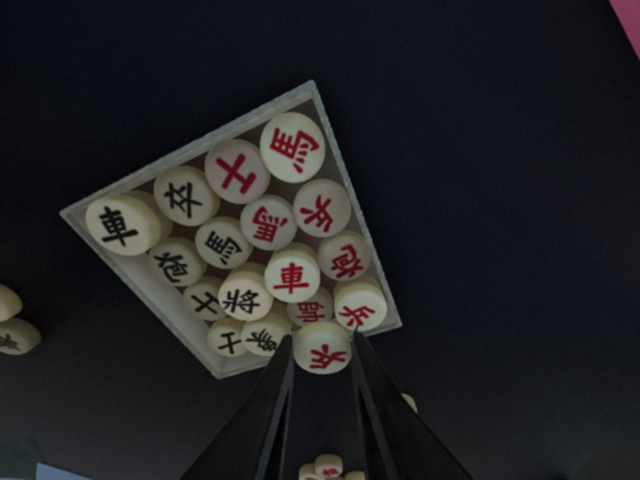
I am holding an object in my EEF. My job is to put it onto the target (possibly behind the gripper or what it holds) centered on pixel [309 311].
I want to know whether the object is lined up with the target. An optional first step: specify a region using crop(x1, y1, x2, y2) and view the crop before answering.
crop(280, 260, 410, 390)
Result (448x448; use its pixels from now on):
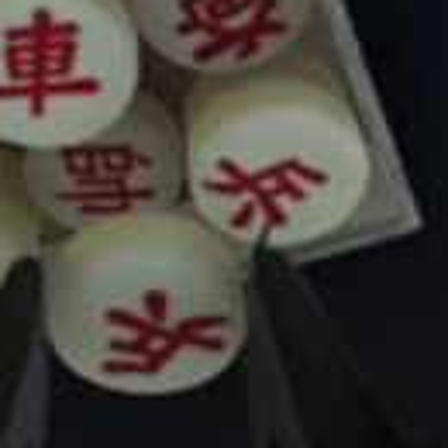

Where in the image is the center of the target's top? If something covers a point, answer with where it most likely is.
(102, 179)

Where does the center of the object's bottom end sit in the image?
(146, 274)

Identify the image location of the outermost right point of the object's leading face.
(240, 278)

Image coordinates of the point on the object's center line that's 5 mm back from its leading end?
(146, 305)

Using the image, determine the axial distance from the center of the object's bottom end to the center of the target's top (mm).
18 mm

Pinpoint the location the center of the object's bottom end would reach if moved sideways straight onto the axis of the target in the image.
(95, 272)

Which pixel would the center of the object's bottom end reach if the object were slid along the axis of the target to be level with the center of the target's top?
(146, 180)

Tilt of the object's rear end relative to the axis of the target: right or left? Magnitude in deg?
left, 0.7°

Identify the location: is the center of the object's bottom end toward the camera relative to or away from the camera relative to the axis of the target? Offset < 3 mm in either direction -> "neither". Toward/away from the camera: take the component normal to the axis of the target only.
neither

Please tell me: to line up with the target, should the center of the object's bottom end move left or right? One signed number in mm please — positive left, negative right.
7

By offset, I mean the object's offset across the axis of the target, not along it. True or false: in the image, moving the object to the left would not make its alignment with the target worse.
True
